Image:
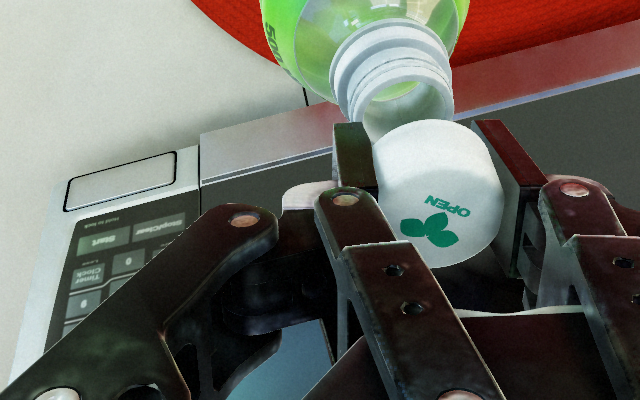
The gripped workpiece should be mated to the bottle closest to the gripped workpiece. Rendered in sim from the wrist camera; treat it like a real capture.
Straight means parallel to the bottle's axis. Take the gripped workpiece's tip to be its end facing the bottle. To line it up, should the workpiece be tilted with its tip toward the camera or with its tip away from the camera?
Tilt it 5° with its tip toward the camera.
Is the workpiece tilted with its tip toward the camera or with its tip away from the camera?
It's tilted 5° with its tip away from the camera.
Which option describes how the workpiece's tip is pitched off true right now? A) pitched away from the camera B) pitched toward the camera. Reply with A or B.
A
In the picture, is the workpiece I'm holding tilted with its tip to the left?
No
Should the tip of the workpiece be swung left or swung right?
It should be swung left.
